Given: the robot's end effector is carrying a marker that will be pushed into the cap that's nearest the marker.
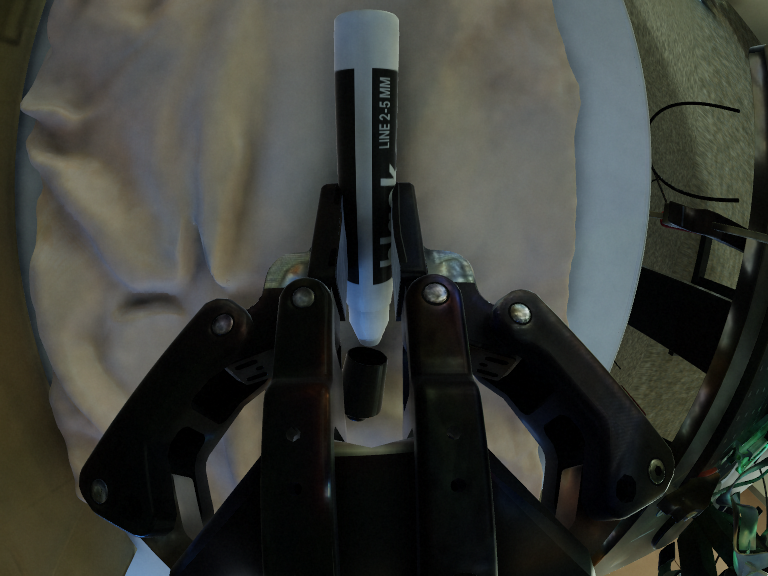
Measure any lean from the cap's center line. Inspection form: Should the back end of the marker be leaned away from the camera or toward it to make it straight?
The back end should be leaned 15.5° away from the camera.

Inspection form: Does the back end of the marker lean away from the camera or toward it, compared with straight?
The back end leans 15.5° toward the camera.

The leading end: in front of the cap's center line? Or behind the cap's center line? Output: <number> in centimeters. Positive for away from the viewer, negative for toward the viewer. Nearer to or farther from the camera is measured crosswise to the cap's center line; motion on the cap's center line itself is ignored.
0.27

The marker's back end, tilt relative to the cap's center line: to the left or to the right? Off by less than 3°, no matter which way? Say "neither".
Left

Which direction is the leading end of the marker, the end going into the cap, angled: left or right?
right
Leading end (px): (369, 339)
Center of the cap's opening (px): (367, 355)
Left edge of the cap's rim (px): (348, 352)
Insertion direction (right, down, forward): [-0.19, 0.95, 0.26]
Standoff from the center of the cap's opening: 0.55 cm
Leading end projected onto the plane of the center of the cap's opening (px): (367, 352)
